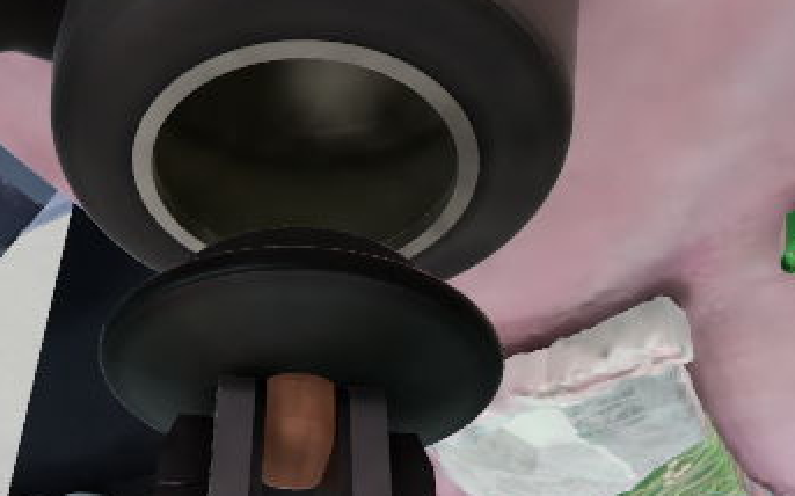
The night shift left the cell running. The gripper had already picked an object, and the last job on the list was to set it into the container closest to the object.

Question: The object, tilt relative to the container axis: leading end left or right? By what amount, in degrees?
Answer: 0°
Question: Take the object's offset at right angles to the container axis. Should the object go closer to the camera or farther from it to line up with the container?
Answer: Closer
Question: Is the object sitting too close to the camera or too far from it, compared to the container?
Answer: Too far
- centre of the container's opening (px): (301, 180)
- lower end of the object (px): (299, 310)
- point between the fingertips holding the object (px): (291, 455)
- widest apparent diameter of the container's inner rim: 307 px
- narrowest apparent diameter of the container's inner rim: 212 px
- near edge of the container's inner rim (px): (307, 57)
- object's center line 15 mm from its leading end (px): (296, 393)
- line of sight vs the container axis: 48°
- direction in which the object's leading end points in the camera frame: [0.08, -0.85, 0.53]
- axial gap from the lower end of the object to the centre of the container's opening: 25 mm
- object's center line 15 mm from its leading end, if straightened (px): (295, 393)
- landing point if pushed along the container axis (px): (304, 191)
